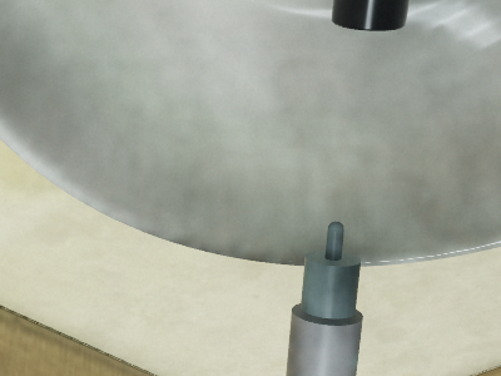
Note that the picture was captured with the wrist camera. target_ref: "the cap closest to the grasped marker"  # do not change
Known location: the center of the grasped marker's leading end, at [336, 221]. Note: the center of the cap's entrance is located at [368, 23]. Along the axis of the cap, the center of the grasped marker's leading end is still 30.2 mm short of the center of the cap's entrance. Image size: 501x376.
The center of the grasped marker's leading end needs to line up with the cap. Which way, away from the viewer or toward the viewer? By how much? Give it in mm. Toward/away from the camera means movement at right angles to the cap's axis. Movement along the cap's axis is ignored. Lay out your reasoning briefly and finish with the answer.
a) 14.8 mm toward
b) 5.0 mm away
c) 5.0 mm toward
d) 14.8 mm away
Leading end at [336, 221], cap at [368, 23]
Gap along the axis ≈ 30.2 mm
Pushed straight in, it lands at [358, 41]
Its miss has a component of 18.9 px toward the viewer
Scale that way ≈ 1.28 px/mm
Offset = 18.9 / 1.28 = 14.8 mm
Answer: d

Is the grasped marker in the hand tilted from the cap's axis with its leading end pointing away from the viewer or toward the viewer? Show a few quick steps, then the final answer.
Leading end at [336, 221]
20 mm back along its center line: [325, 330]
If it were straight, that would be at [324, 322]
The difference has a component of 9.4 px toward the viewer
At about 2.81 px/mm, that's 9.4 / 2.81 = 3.3 mm
Its tail end leans asin(3.3 / 20) = 9° that way, so its leading end points away from the viewer
Answer: Away

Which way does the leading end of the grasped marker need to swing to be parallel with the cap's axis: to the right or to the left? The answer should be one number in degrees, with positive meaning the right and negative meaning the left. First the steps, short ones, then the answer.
Leading end at [336, 221]
20 mm back along its center line: [325, 330]
If it were straight, that would be at [324, 322]
The difference has a component of 2.2 px to the right
At about 5.75 px/mm, that's 2.2 / 5.75 = 0.4 mm
Its tail end leans asin(0.4 / 20) = 1° that way, so its leading end points to the left
Answer: 1

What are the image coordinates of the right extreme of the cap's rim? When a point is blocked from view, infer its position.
[401, 25]

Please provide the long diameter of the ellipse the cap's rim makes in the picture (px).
66 px

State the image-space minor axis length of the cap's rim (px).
13 px

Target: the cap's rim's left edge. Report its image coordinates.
[335, 21]

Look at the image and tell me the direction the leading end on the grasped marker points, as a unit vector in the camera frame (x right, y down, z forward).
[0.03, -0.96, -0.29]

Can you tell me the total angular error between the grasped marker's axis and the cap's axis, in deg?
10 deg
